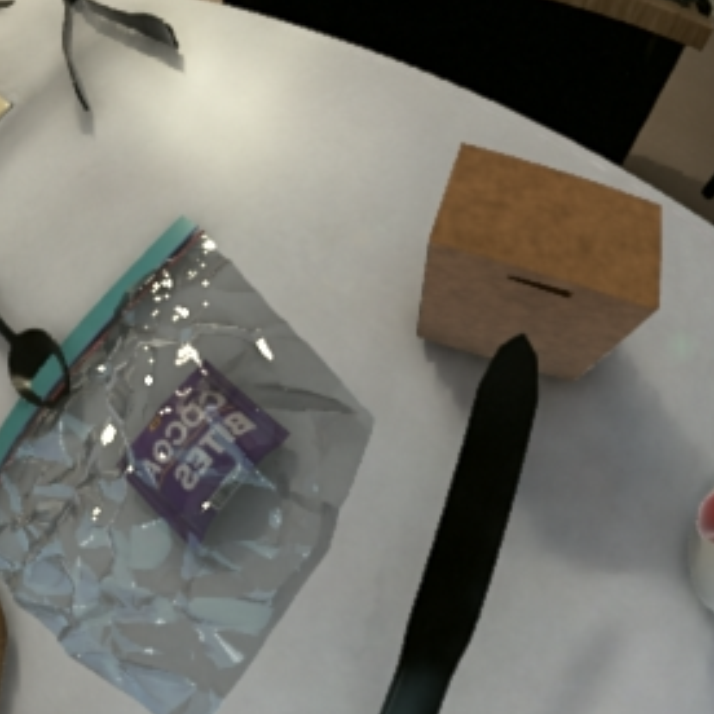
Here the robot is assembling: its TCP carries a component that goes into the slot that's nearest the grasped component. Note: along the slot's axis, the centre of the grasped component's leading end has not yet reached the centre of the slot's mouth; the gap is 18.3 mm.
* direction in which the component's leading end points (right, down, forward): [0.28, -0.93, 0.24]

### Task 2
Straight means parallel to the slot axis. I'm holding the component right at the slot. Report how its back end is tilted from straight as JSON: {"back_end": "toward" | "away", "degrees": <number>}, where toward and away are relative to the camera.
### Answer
{"back_end": "away", "degrees": 10}

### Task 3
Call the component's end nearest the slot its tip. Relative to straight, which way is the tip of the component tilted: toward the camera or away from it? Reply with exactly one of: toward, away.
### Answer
toward
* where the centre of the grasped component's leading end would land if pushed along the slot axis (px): (535, 273)
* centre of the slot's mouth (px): (539, 287)
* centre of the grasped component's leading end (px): (522, 332)
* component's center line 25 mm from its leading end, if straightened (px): (501, 426)

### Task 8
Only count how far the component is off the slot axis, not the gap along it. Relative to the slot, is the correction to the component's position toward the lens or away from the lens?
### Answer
Away from the lens

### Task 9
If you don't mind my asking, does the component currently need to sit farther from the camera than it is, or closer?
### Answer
farther
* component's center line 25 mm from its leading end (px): (498, 428)
